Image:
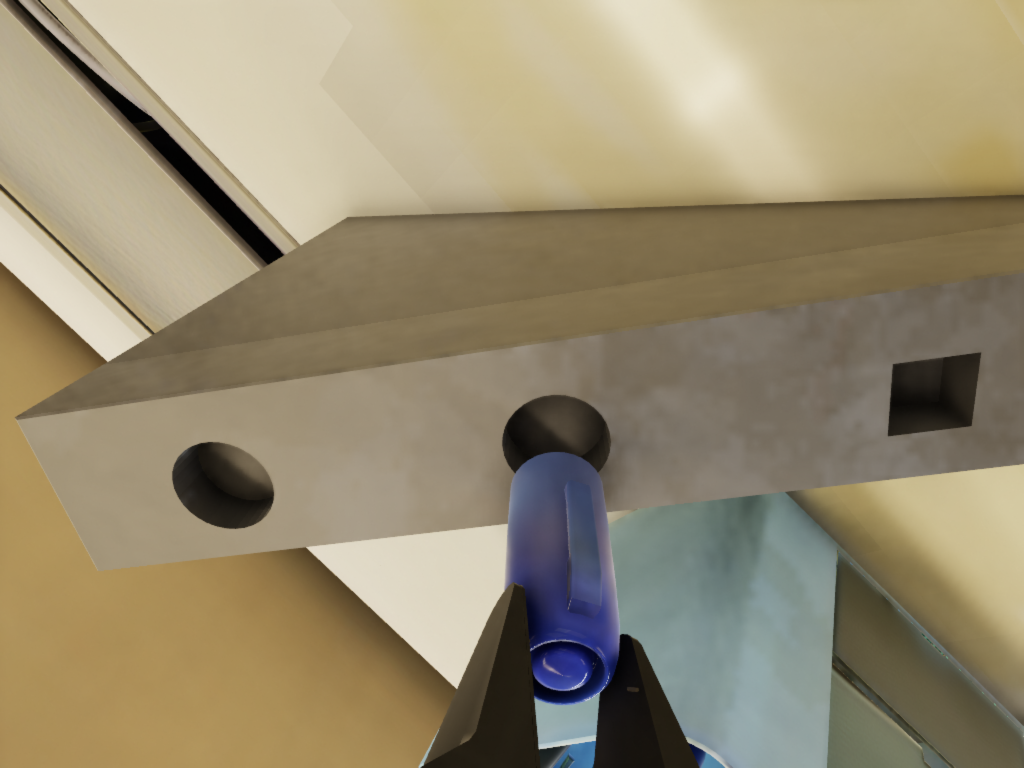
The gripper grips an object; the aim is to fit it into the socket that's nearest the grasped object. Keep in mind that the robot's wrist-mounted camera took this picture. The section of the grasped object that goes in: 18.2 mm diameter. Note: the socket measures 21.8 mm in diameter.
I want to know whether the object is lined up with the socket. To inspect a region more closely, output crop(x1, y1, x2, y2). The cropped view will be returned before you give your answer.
crop(290, 180, 770, 660)
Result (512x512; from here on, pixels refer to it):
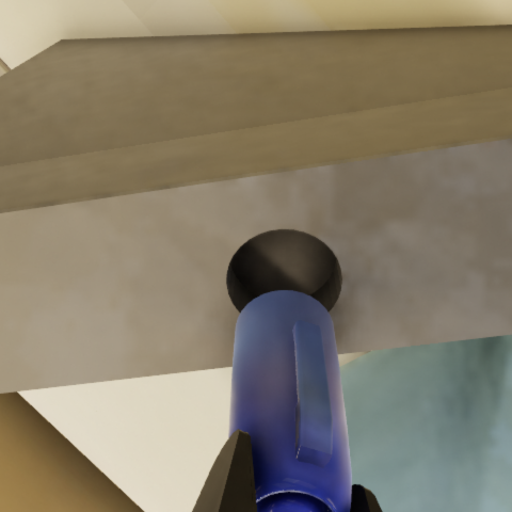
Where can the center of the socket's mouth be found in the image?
(284, 281)
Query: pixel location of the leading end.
(284, 330)
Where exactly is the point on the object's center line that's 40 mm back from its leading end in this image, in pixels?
(290, 501)
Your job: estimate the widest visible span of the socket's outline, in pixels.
116 px
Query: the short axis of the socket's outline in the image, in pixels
101 px
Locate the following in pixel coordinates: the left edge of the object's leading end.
(235, 332)
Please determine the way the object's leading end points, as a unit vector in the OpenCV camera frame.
[0.04, -0.41, 0.91]
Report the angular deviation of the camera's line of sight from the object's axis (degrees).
34°
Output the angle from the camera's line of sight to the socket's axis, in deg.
29°
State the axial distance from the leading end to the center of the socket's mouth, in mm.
6 mm
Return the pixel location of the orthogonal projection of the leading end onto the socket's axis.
(284, 297)
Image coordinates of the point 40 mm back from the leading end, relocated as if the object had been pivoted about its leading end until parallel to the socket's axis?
(290, 500)
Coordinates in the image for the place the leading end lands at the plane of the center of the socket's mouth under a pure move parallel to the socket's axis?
(283, 314)
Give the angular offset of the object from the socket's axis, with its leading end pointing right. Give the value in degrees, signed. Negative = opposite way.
0
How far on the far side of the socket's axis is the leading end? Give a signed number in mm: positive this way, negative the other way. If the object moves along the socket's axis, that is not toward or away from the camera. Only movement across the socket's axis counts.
7
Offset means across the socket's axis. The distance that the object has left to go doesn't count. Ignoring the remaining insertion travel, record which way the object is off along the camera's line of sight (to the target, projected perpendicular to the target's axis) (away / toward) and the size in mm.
Away, 7 mm
